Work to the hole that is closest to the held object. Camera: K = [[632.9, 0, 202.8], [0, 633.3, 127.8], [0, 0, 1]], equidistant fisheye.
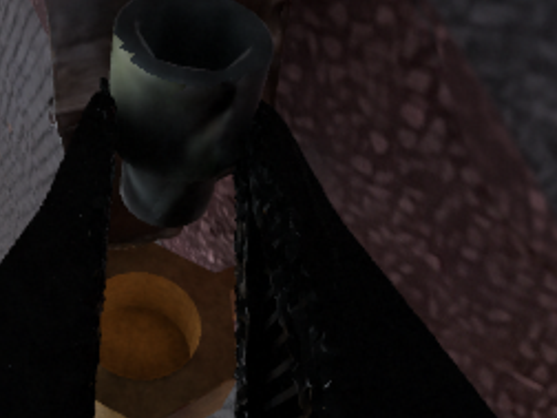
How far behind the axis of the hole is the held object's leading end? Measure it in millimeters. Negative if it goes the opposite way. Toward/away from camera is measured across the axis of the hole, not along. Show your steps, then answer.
Leading end at (166, 192), hole at (140, 323)
Gap along the axis ≈ 43.5 mm
Pushed straight in, it lands at (148, 292)
Its miss has a component of 32.3 px away from the viewer
Scale that way ≈ 3.31 px/mm
Offset = 32.3 / 3.31 = 9.8 mm
Answer: +9.8
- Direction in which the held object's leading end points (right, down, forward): [-0.15, 0.70, 0.70]
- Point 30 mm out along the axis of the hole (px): (150, 263)
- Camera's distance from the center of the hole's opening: 16.6 cm
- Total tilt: 1°
